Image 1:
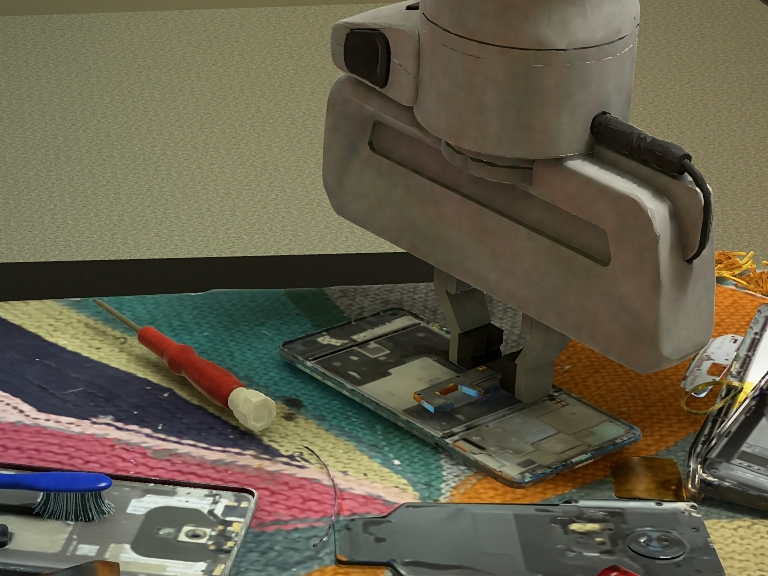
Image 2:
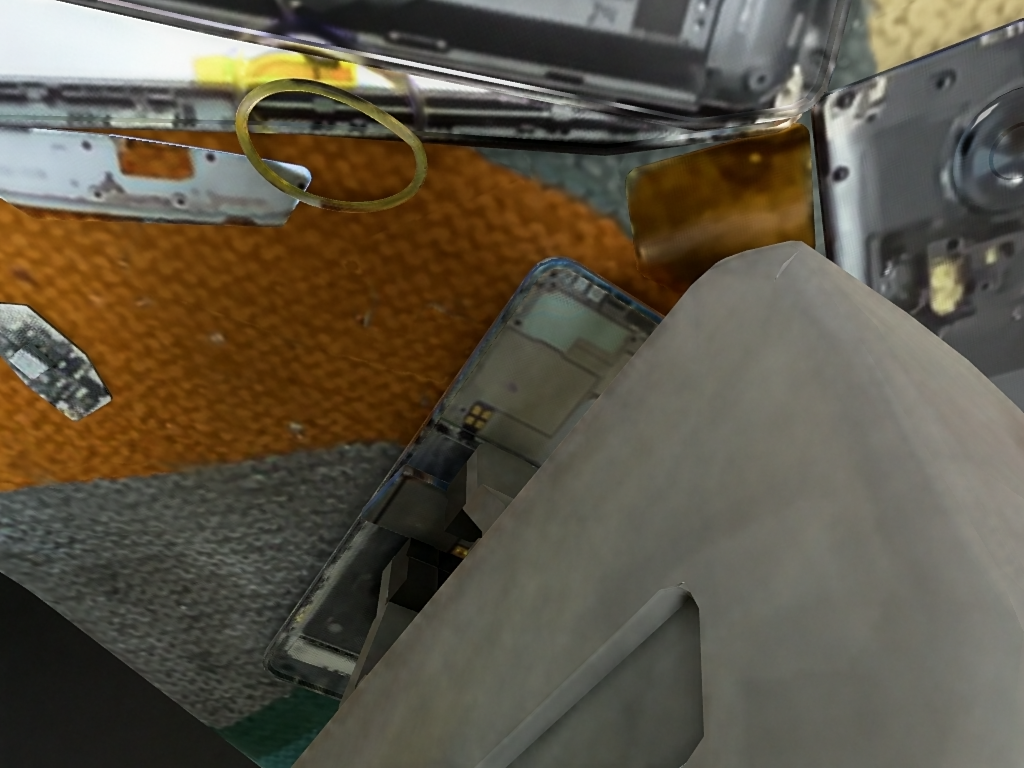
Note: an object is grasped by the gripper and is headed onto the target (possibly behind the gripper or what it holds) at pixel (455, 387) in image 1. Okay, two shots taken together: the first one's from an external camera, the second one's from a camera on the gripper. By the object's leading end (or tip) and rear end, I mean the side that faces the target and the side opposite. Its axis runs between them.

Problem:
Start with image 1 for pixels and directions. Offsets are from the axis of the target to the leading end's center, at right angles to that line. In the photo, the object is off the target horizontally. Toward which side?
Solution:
The right side

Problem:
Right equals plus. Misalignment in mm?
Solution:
10.2 mm

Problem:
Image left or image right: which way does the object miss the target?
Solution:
Image right

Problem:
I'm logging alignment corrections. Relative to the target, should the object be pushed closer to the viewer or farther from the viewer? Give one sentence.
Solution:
It should be pushed farther from the viewer.

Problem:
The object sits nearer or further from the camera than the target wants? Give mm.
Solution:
Nearer, 1.2 mm.

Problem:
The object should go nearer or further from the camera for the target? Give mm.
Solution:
Further, 1.2 mm.
